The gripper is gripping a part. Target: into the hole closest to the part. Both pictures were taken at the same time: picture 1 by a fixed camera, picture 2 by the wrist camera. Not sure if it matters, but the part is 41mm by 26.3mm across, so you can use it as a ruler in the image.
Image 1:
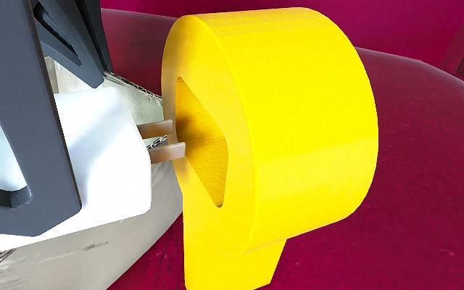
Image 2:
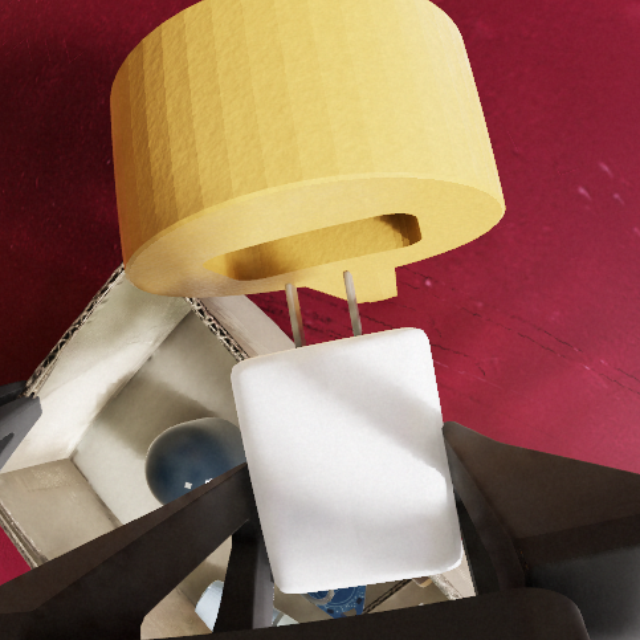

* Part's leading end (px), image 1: (178, 137)
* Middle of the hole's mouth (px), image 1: (197, 139)
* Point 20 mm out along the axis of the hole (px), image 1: (141, 151)
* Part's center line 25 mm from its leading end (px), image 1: (103, 152)
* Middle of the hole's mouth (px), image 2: (316, 249)
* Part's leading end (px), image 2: (318, 278)
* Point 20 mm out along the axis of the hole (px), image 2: (332, 336)
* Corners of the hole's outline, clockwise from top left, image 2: (191, 263), (415, 208), (423, 243), (245, 283)
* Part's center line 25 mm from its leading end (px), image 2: (338, 391)
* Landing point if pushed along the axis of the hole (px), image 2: (313, 247)
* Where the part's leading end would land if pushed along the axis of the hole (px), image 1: (197, 133)
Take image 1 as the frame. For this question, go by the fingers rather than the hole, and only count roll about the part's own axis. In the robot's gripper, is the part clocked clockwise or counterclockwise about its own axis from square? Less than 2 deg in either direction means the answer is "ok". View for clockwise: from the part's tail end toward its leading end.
ok
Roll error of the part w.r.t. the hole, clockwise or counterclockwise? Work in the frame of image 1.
Clockwise
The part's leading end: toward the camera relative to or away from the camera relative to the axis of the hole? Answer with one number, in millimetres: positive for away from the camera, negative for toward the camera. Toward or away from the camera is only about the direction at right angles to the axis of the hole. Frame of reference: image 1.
-1.4
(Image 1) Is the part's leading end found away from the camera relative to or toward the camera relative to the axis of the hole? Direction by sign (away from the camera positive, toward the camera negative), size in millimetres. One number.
-1.4
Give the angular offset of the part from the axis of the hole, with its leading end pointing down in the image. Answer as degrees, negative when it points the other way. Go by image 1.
0
